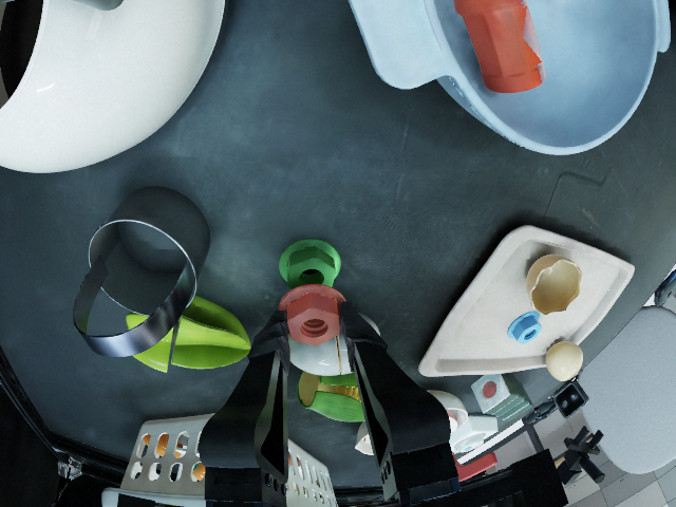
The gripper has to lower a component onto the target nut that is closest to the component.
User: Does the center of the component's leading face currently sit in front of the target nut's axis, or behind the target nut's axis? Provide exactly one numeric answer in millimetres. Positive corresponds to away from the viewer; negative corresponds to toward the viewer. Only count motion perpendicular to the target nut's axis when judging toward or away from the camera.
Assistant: +8.0
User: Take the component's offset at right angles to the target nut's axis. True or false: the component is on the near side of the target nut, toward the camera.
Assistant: False
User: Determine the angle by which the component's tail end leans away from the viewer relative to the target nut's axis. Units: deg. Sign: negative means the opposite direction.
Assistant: -1
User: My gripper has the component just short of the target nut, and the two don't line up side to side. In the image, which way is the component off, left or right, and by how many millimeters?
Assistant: Left, 1.0 mm
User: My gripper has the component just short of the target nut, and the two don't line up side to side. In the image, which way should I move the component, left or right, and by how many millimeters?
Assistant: Right, 1.0 mm
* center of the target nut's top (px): (311, 279)
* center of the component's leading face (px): (312, 309)
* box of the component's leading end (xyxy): [278, 282, 346, 331]
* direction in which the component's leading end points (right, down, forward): [-0.13, -0.57, 0.81]
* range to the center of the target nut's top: 16.3 cm
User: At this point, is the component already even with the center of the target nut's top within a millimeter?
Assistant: no
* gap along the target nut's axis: 13.7 mm
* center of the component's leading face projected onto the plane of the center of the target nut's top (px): (310, 290)
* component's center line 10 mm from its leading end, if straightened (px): (314, 323)
